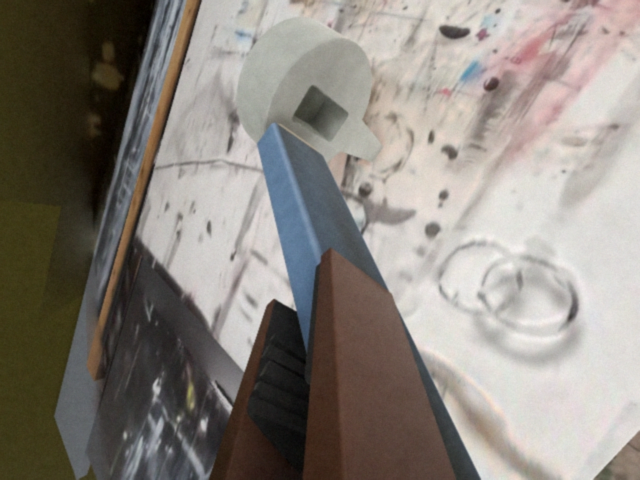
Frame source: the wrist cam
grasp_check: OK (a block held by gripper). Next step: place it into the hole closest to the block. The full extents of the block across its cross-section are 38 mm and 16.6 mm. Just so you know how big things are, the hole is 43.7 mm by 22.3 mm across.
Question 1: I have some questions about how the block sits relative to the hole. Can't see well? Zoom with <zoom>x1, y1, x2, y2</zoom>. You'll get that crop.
<zoom>130, 0, 490, 360</zoom>
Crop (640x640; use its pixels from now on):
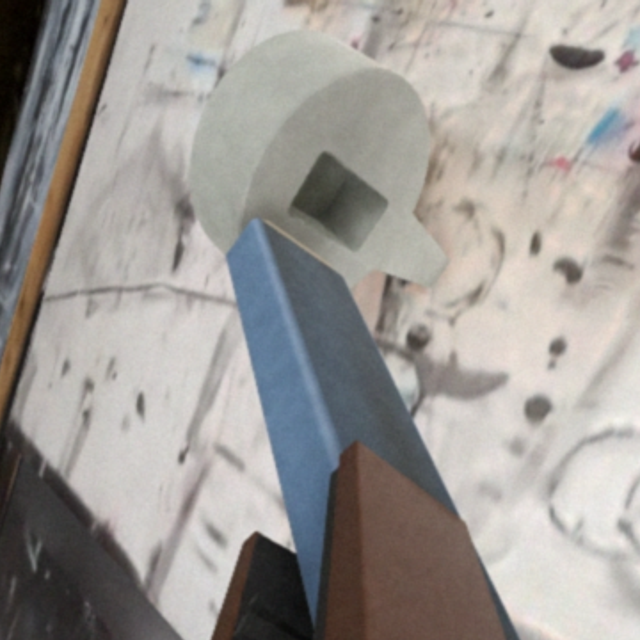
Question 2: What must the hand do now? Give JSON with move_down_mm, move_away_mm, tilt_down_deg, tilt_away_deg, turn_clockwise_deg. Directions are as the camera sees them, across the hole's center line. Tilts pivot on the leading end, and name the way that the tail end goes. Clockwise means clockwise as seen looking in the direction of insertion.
{"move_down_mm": -25.4, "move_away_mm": 16.3, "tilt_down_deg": -12, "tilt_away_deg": 20, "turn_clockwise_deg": -1}
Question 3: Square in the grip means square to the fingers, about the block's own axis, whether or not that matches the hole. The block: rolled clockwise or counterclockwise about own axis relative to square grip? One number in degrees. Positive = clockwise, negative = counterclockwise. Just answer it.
0
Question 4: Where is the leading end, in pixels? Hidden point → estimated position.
(285, 261)
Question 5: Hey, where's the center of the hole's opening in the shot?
(342, 207)
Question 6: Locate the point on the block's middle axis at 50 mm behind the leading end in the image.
(323, 363)
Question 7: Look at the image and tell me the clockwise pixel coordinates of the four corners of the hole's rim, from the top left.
(324, 147), (390, 202), (356, 253), (285, 213)
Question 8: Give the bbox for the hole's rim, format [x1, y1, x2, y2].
[285, 147, 390, 253]
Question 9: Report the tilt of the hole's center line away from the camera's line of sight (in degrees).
50°
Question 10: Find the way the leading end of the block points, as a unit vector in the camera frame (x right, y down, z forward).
[-0.27, -0.75, 0.61]
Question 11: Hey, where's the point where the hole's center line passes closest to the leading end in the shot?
(357, 219)
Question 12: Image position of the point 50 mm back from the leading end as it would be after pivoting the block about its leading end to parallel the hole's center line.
(384, 356)
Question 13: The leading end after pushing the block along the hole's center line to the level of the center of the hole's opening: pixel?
(270, 247)
